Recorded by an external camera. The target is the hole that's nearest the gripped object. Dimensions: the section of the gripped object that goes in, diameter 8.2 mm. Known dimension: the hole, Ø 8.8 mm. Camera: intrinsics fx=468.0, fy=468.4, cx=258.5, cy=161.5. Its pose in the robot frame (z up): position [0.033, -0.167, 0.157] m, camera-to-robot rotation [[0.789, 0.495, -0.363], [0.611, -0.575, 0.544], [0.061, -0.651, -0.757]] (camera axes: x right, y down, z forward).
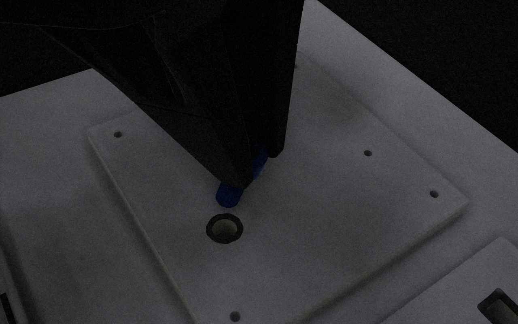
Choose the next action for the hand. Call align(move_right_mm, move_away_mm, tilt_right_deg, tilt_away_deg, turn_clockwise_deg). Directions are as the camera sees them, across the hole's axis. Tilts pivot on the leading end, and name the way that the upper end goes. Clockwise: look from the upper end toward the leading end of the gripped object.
align(-0.7, -6.5, -13, 5, 0)
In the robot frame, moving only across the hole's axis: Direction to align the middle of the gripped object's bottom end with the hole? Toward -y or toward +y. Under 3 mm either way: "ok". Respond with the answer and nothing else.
-y
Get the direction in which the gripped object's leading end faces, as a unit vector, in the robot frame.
[-0.22, -0.08, -0.97]
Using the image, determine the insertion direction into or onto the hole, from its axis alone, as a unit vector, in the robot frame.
[0.00, 0.00, -1.00]
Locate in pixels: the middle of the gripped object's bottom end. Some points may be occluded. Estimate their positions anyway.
[227, 198]
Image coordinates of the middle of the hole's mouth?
[224, 228]
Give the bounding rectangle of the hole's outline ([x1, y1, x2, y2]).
[212, 217, 237, 238]
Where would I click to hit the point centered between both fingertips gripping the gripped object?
[252, 165]
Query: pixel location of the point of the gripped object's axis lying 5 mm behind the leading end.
[230, 190]
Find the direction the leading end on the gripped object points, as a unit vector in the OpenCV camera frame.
[-0.28, 0.57, 0.77]
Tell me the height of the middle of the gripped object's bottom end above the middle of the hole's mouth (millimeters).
8.9
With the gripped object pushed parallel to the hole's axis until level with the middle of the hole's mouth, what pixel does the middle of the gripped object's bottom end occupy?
[226, 212]
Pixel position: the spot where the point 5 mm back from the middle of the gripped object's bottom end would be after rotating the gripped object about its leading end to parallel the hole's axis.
[227, 189]
